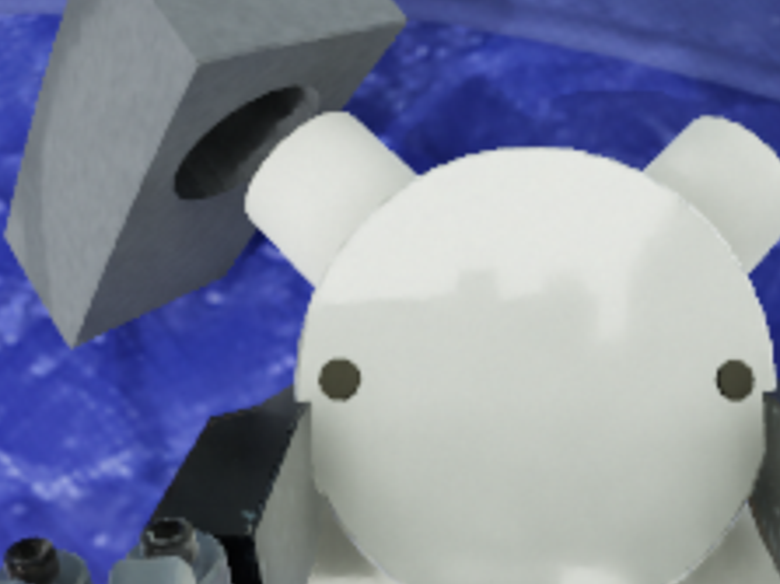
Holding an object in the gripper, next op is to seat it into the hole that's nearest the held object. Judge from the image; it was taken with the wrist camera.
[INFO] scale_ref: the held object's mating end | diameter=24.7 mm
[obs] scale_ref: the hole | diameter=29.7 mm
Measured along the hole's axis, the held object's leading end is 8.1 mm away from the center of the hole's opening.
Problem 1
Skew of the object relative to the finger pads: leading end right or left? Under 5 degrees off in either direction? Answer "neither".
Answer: Left
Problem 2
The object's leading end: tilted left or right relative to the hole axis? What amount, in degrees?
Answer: Left, 8.4 degrees
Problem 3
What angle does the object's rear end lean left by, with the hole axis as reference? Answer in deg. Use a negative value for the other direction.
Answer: -8.4
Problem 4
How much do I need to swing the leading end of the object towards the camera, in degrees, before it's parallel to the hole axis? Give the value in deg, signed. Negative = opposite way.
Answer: 4.4
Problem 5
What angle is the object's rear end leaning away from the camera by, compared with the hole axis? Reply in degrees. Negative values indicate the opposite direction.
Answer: -4.4
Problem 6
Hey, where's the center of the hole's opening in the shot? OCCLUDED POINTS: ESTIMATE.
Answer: (247, 144)
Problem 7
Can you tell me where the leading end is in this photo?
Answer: (299, 165)
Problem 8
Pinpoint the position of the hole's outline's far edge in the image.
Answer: (266, 168)
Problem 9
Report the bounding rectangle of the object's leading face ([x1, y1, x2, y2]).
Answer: [244, 109, 352, 218]
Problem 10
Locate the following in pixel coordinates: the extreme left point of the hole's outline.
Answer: (178, 197)
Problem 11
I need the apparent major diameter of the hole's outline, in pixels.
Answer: 173 px
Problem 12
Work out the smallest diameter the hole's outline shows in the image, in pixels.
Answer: 64 px
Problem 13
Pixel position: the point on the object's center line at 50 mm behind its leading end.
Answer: (508, 372)
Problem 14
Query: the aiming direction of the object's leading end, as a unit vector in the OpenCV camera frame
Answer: [-0.70, -0.70, 0.12]
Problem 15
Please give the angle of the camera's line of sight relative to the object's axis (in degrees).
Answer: 67.1 degrees
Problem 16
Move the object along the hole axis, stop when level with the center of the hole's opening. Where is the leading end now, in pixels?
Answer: (273, 130)
